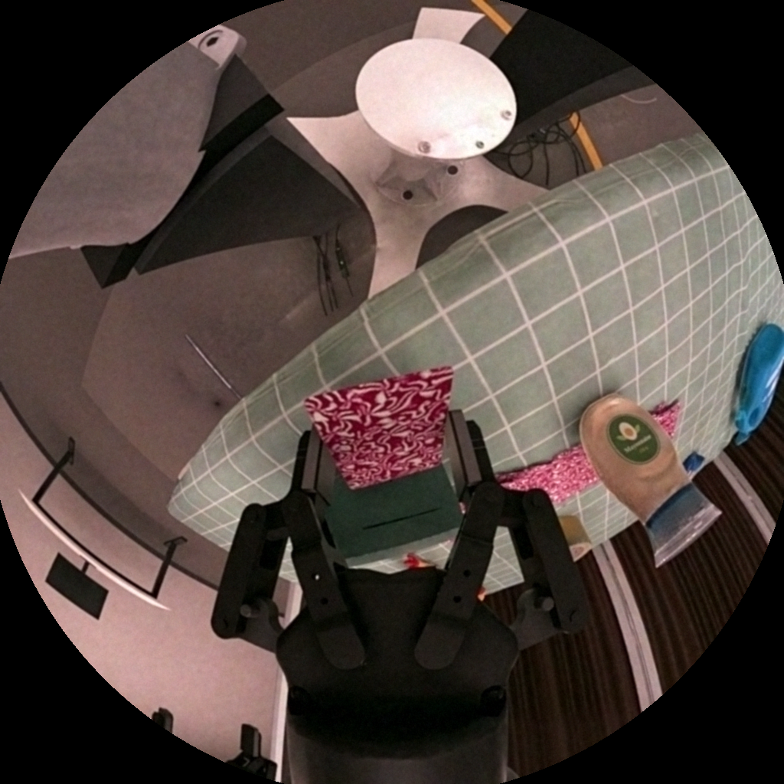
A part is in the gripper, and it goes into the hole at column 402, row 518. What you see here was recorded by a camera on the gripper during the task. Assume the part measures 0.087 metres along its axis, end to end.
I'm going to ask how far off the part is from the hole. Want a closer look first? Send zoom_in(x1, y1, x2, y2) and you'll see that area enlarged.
zoom_in(310, 360, 550, 600)
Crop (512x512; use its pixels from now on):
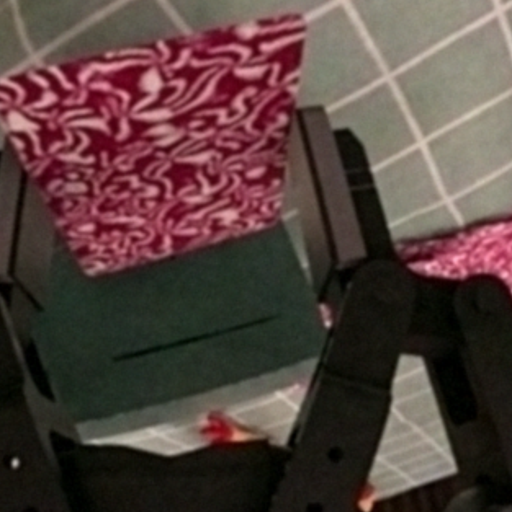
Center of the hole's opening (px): [197, 338]
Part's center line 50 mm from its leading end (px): [166, 161]
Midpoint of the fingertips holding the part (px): [168, 146]
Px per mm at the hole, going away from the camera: 2.9
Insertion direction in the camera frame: [0.07, 0.67, 0.74]
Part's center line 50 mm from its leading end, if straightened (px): [170, 155]
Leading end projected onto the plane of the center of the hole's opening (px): [189, 292]

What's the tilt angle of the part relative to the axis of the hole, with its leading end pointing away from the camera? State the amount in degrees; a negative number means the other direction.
1

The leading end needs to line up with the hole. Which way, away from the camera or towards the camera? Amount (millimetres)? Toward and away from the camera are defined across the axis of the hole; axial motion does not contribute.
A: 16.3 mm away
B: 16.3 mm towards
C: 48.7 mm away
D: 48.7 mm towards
B

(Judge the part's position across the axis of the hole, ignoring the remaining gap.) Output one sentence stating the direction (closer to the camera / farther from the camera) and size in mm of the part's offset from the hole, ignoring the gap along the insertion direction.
The part is 16.3 mm farther from the camera.
